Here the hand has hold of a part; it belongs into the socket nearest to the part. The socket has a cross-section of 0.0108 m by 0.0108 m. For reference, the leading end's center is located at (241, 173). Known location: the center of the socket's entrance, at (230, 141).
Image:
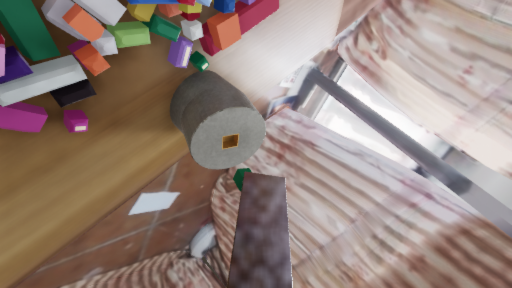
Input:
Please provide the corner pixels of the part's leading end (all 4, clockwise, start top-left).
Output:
(237, 168), (249, 168), (244, 178), (232, 179)

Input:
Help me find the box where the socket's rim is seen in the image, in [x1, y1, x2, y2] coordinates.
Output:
[222, 134, 238, 148]

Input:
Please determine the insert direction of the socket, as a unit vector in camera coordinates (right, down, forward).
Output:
[-0.42, -0.64, 0.64]

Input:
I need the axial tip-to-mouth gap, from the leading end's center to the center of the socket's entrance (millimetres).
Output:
32.3 mm

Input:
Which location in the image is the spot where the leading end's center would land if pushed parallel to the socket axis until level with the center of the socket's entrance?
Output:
(222, 137)

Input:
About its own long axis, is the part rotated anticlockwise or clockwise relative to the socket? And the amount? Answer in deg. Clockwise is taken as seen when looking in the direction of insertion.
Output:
Can't tell exactly from this view: probably between 25.0° clockwise and 5.0° anticlockwise. I'd look again from closer, or from another side.

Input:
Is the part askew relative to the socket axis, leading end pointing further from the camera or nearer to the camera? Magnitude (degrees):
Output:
Hard to tell from this view: probably between 7.0° nearer and 22.0° further. A closer look or another angle would help.

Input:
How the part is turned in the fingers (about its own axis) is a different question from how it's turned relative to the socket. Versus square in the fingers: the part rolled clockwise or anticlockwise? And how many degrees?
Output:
Hard to tell from this view: somewhere between 35.0° clockwise and 6.0° clockwise. I'd look again from closer, or from another side.

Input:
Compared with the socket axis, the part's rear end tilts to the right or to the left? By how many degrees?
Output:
Unclear from this view: somewhere between 21.0° left and 7.0° right. I'd look again from closer, or from another side.

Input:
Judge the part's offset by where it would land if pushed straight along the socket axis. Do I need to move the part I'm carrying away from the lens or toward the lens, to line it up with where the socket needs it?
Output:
I need to move it away from the lens.

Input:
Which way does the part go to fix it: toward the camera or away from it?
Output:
Away from the camera, 6.5 mm.

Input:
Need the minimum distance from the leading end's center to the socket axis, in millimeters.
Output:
7.3 mm
